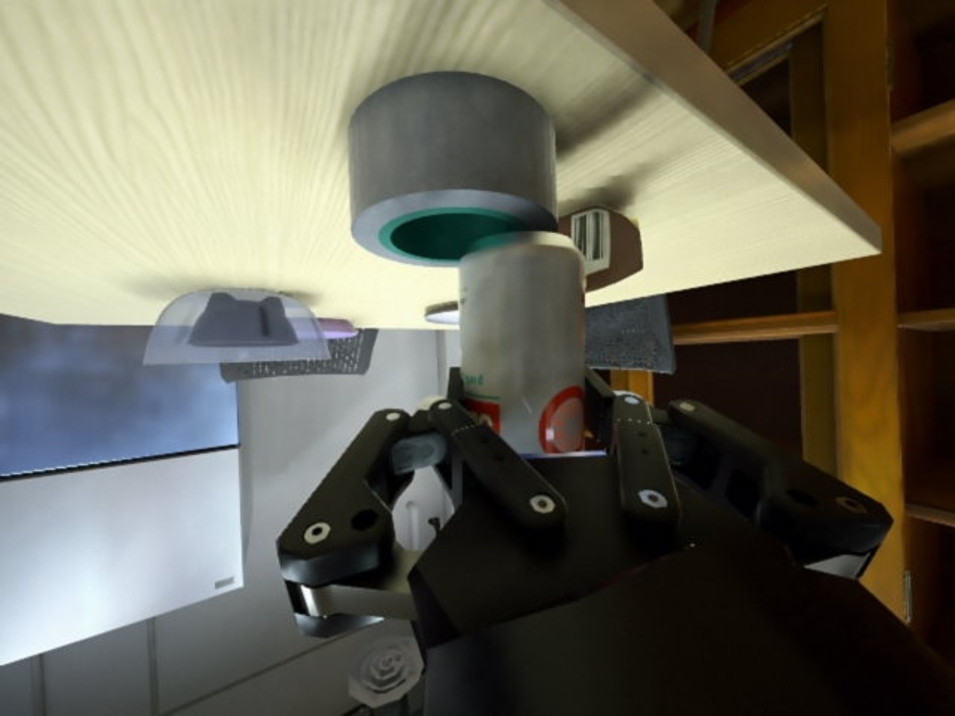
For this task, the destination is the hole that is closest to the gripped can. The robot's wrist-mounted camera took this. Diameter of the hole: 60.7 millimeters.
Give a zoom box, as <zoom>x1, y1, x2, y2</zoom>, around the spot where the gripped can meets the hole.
<zoom>370, 140, 810, 580</zoom>
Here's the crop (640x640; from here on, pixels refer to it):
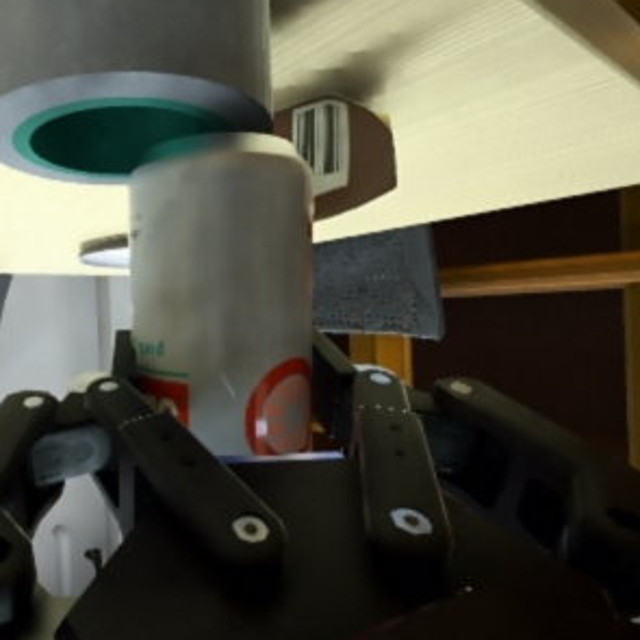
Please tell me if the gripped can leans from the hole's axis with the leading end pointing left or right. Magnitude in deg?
right, 1 degree
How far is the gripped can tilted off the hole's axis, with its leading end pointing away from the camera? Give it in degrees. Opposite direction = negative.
-4
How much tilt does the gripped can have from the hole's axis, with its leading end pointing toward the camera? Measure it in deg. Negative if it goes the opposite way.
4
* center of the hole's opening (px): [125, 146]
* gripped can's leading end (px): [217, 153]
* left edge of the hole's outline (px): [33, 152]
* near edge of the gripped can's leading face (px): [225, 130]
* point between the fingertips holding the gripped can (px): [211, 349]
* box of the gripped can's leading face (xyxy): [143, 130, 295, 169]
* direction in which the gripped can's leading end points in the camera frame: [-0.02, -1.00, -0.08]
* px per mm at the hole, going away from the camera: 1.1
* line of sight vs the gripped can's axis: 76 degrees
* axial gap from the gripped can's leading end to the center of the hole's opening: 4.3 mm
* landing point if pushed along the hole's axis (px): [217, 139]
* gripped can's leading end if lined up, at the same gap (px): [126, 160]
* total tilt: 5 degrees
